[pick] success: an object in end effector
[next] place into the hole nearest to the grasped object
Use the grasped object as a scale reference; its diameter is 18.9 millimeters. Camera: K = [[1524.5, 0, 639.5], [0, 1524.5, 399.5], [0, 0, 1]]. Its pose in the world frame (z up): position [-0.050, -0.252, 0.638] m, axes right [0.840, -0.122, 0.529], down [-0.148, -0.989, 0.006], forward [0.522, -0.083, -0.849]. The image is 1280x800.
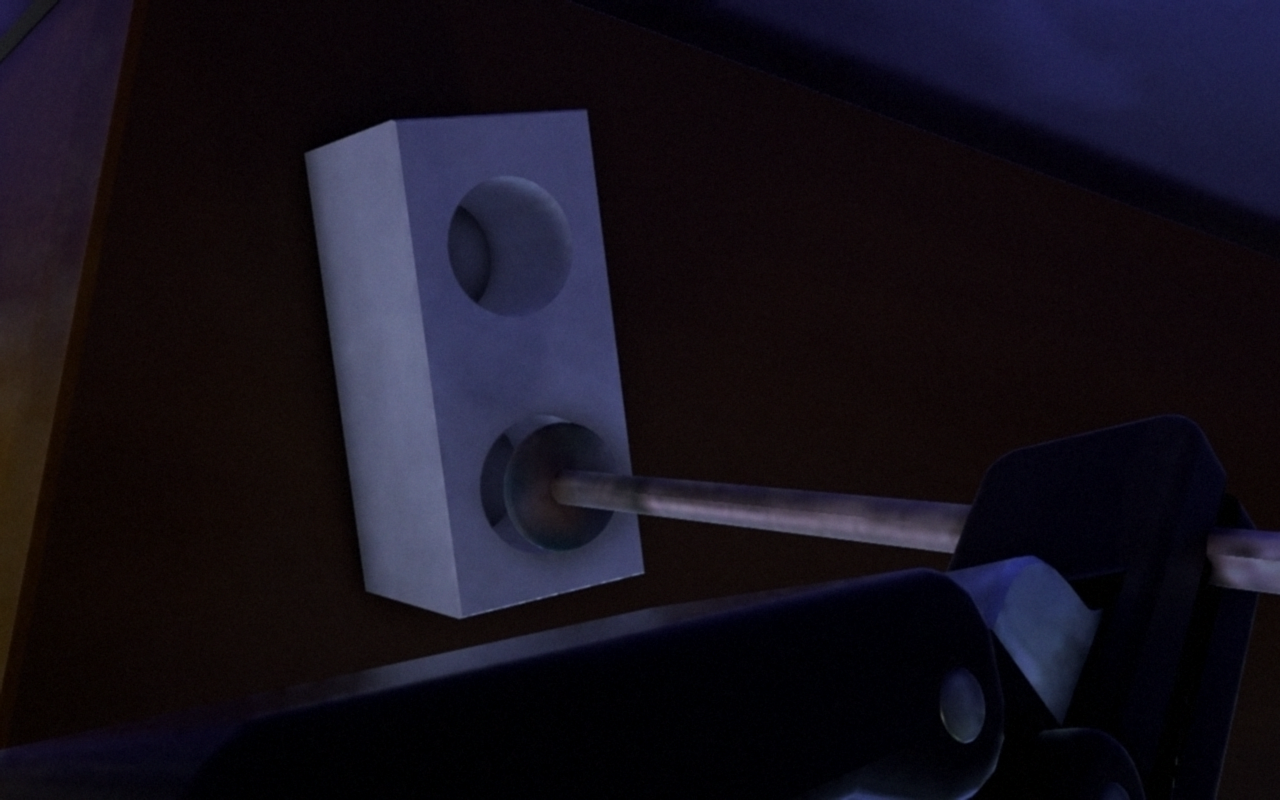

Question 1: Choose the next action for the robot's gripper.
Shift the object 2.0 mm to the far side. Then push it straight in.

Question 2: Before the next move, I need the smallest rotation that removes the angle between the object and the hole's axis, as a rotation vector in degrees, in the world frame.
[0, -1, 0]

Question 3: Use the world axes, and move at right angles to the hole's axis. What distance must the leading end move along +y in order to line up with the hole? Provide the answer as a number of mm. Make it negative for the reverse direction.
-0.6

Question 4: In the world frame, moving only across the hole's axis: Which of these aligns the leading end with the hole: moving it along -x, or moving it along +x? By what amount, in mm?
+x, 1.9 mm

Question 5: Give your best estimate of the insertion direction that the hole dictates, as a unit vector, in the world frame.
[0.00, 0.00, -1.00]

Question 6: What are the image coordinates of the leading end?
[559, 486]

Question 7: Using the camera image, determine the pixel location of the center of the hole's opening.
[542, 484]

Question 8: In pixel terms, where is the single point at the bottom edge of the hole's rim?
[534, 554]

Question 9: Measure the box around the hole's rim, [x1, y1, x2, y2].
[479, 415, 602, 554]

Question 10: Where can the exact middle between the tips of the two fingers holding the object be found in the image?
[1129, 494]

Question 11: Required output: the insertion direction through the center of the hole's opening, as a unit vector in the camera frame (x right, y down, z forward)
[-0.53, -0.01, 0.85]

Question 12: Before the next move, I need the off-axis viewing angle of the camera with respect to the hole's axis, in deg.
28 degrees

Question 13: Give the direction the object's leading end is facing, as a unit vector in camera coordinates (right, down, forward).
[-0.55, -0.01, 0.84]

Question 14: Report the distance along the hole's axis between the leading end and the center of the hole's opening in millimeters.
8.8 mm

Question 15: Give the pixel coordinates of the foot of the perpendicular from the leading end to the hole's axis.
[570, 487]

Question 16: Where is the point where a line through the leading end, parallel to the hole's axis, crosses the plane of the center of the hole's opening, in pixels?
[531, 483]
